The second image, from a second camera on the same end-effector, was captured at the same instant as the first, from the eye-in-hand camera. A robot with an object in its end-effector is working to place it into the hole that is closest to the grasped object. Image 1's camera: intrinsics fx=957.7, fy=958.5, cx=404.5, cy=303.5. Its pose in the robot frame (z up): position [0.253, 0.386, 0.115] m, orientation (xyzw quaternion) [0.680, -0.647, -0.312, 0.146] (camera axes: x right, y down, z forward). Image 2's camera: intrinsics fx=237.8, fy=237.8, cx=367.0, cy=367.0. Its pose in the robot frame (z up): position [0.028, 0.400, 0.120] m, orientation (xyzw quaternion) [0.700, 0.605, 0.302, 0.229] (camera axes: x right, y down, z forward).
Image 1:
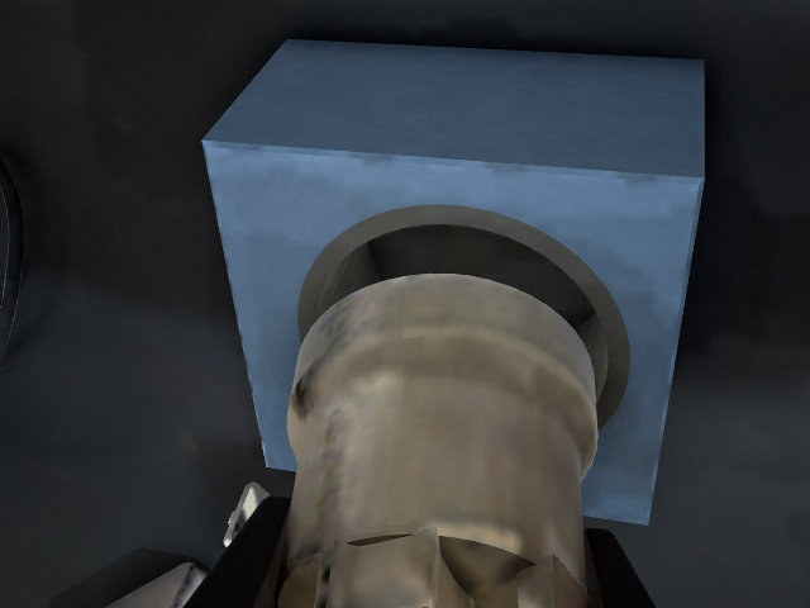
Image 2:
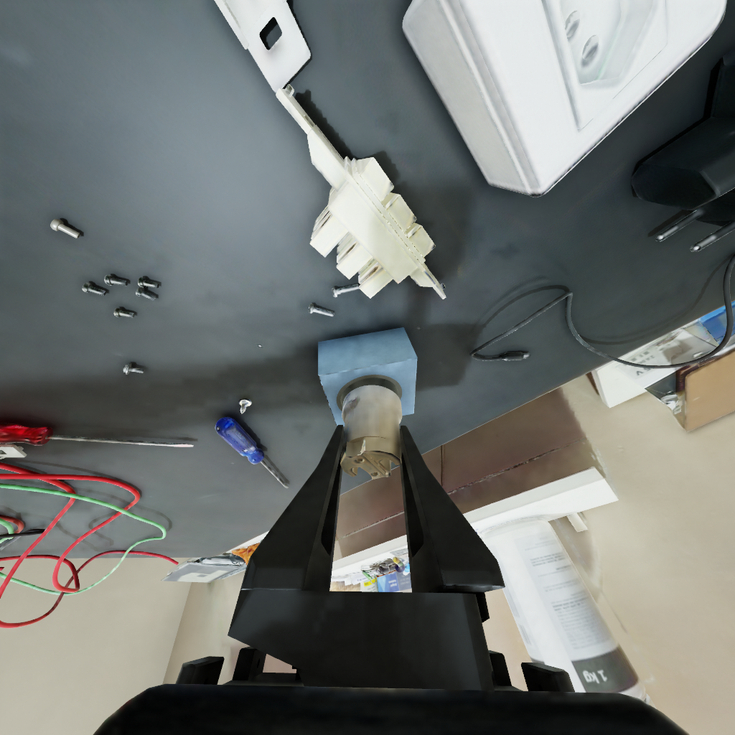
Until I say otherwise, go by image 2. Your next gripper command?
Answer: Swing the object's rear end 9 degrees right and 5 degrees to the far side, pivoting on its leading end. Shift the object 1 mm left. Then slide it straight in.
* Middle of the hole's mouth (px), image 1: [458, 351]
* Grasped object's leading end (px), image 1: [444, 382]
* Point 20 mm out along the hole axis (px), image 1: [427, 452]
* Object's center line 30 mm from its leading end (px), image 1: [431, 574]
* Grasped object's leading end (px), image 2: [372, 405]
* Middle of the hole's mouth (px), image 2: [369, 398]
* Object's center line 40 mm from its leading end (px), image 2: [371, 459]
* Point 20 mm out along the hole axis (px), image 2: [374, 421]
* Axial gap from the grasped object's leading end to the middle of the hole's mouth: 7 mm
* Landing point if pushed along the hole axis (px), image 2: [370, 397]
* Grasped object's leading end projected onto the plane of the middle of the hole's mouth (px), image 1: [453, 352]

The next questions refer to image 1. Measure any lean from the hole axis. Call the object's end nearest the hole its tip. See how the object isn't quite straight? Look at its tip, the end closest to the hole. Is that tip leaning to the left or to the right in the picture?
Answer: Left

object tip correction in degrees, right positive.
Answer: 10
